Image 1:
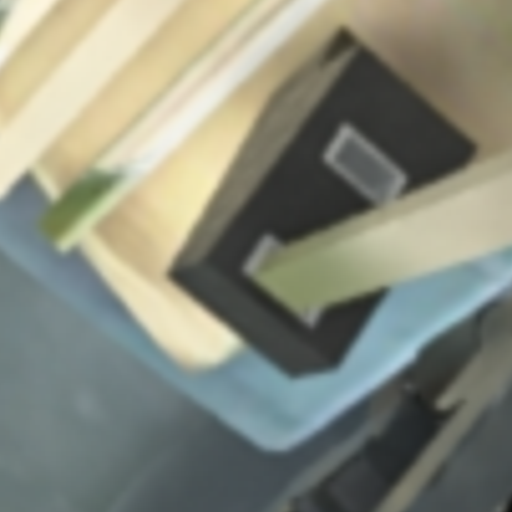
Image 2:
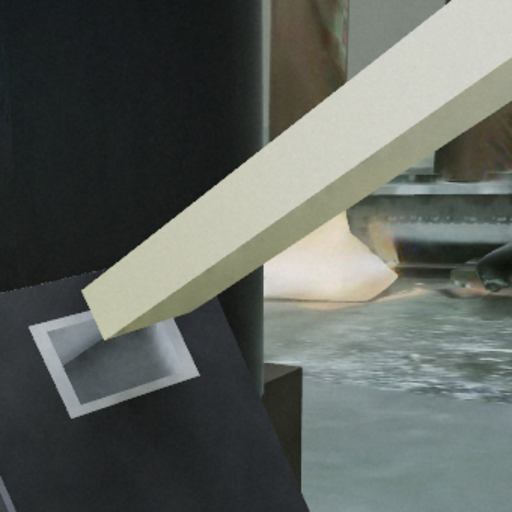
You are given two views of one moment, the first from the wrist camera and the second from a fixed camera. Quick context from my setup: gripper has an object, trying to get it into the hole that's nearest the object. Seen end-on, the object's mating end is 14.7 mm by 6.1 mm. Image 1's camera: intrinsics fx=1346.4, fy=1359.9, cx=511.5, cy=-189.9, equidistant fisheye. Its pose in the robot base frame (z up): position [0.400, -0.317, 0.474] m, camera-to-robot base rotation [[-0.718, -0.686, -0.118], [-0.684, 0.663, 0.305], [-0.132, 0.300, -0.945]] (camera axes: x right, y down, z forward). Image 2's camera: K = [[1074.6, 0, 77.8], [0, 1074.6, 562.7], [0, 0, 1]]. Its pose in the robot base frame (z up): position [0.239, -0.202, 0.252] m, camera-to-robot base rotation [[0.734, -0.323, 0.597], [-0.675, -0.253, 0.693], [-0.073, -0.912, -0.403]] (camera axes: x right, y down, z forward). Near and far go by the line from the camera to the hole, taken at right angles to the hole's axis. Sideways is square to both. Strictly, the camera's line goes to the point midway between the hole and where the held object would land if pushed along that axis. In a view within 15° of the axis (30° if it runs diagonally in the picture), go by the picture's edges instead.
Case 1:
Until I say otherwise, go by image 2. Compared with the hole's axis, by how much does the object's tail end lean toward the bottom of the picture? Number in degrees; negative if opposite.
0
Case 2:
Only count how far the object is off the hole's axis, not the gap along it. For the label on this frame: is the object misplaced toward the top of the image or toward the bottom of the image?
Top
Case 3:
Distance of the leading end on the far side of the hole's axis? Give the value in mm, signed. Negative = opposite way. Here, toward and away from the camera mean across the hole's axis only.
+3.0
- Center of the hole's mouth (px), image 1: (289, 279)
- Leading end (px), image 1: (279, 285)
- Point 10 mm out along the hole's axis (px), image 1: (305, 274)
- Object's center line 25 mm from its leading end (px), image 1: (322, 270)
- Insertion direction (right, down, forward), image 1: [-0.53, 0.43, 0.73]
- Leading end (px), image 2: (136, 303)
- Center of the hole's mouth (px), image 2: (118, 352)
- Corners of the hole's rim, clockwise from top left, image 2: (46, 331), (155, 302), (184, 371), (78, 405)
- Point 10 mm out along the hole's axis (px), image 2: (171, 317)
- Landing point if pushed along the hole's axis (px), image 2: (117, 316)
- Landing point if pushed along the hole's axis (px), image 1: (273, 287)
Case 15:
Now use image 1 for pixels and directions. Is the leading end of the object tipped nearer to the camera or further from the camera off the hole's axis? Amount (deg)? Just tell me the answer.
0°
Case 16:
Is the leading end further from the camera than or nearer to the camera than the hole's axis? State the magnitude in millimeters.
4.6 mm nearer
